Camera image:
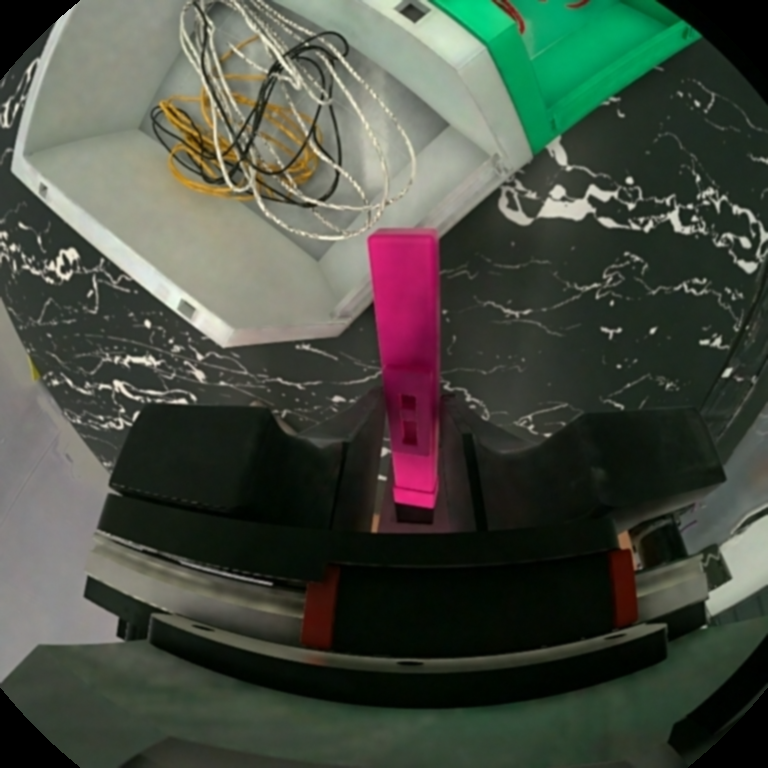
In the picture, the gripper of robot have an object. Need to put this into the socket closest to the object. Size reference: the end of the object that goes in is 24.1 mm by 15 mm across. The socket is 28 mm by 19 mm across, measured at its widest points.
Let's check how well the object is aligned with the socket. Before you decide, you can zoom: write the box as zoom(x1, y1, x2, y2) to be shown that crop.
zoom(320, 370, 510, 560)
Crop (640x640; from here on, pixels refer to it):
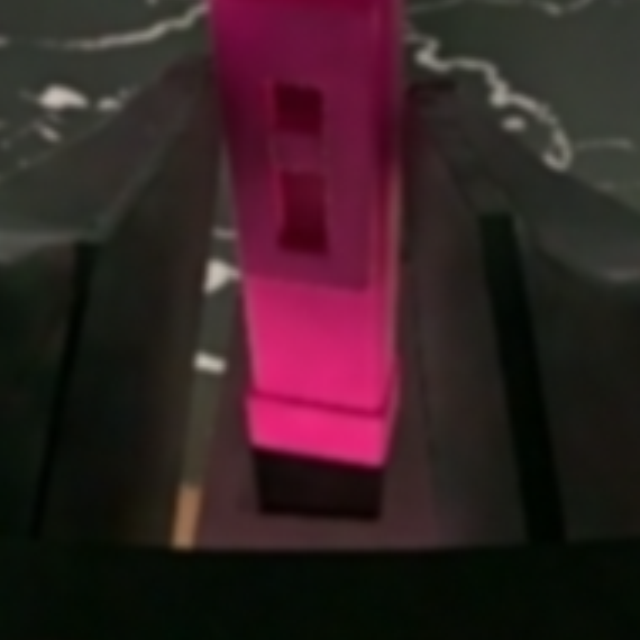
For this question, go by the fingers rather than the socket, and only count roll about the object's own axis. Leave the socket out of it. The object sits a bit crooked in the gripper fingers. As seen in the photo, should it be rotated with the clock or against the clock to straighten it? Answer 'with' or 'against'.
against
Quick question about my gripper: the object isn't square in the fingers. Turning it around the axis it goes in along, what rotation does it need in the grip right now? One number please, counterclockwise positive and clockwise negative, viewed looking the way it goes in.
12°
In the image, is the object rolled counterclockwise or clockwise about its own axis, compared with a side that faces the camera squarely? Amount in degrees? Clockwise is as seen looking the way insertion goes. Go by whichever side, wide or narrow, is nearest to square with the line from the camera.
13 deg clockwise
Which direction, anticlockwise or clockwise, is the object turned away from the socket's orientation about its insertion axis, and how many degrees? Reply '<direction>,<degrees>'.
clockwise,7
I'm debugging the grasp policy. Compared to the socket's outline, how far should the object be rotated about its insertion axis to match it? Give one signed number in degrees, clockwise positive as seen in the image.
-7°
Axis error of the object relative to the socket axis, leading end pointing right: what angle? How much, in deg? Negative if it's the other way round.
-1
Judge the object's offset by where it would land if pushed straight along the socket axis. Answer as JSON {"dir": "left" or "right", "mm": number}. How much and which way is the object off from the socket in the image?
{"dir": "right", "mm": 2.8}
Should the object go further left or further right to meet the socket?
left
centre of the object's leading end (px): [325, 423]
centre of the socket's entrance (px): [312, 475]
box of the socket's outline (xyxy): [235, 429, 387, 521]
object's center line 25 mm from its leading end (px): [323, 344]
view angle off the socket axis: 29 deg
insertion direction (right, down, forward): [0.10, 0.77, 0.63]
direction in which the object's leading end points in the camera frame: [0.09, 0.77, 0.63]
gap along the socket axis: 19.4 mm
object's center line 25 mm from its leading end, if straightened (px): [321, 344]
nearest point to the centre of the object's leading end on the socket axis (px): [309, 424]
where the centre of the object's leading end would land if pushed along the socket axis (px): [327, 474]
